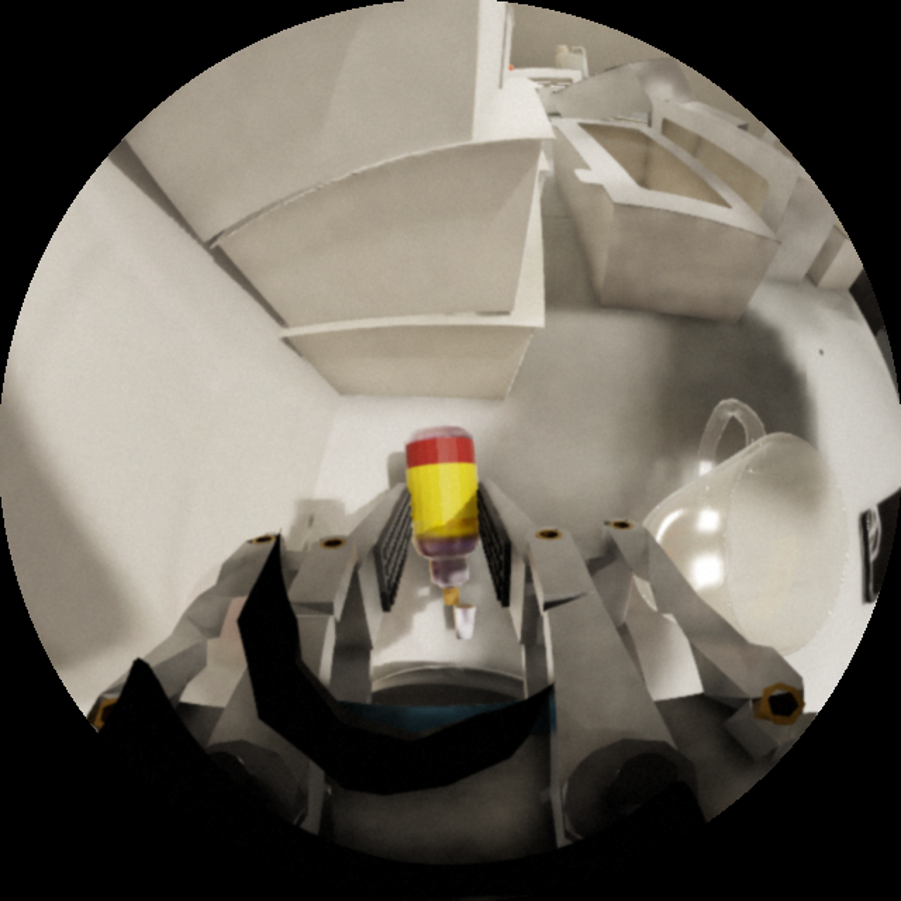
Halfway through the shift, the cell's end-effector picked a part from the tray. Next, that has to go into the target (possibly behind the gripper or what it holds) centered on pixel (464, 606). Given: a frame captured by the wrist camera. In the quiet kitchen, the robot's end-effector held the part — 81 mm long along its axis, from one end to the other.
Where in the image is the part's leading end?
(451, 602)
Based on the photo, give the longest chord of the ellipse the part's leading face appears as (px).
16 px
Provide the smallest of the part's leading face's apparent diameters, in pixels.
5 px
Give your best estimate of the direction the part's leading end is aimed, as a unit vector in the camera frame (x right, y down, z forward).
[0.08, 0.98, -0.18]
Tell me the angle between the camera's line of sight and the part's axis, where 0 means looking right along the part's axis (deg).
72.3°
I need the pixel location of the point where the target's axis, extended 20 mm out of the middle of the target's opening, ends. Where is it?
(465, 566)
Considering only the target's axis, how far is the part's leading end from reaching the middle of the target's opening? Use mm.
2.5 mm
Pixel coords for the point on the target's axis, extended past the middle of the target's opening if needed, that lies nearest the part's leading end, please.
(464, 601)
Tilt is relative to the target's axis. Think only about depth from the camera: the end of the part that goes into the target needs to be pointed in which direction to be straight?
Toward the camera
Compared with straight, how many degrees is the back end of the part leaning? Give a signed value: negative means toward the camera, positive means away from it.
-4.5°
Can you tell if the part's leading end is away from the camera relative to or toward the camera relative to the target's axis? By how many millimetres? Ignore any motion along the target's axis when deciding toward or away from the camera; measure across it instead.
Hard to tell from this view: probably between 6.0 mm toward and 6.0 mm away. I'd look again from closer, or from another side.
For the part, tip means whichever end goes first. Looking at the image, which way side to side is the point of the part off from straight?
Right
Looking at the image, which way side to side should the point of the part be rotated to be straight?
Left
